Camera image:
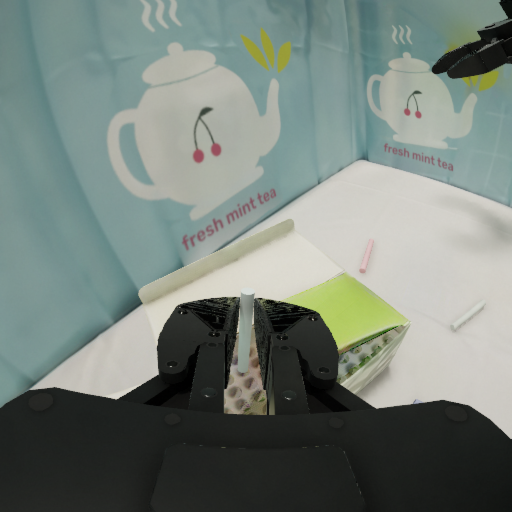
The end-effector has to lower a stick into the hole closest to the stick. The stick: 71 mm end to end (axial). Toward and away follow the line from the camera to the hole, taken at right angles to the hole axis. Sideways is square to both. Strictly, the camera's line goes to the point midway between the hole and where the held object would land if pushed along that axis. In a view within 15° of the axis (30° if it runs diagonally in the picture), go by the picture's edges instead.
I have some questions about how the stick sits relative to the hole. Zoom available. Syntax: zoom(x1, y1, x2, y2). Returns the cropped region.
zoom(190, 310, 290, 410)
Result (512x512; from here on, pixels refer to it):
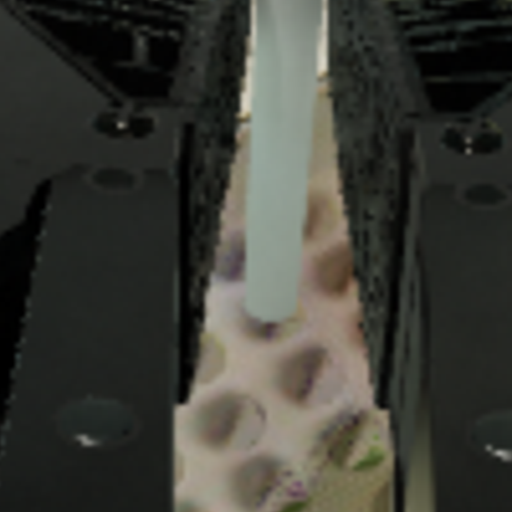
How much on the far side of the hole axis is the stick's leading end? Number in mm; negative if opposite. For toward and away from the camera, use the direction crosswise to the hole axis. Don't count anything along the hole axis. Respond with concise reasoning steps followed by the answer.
Leading end at (270, 304), hole at (277, 315)
Gap along the axis ≈ 4.5 mm
Pushed straight in, it lands at (275, 316)
Its miss has a component of 0.5 px towards the camera
Scale that way ≈ 5.75 px/mm
Offset = 0.5 / 5.75 = 0.1 mm
Answer: -0.1
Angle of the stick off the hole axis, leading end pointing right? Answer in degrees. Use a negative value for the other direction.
-18
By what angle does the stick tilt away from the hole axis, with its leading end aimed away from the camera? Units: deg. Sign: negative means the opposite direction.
-10
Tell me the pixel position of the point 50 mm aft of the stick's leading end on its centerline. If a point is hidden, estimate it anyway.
(287, 41)
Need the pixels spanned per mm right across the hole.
6.6
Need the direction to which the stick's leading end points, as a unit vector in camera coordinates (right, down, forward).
[-0.07, 0.92, 0.39]
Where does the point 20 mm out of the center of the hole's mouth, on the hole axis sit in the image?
(250, 256)
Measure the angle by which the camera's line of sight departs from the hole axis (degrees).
27°
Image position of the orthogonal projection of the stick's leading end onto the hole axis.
(271, 303)
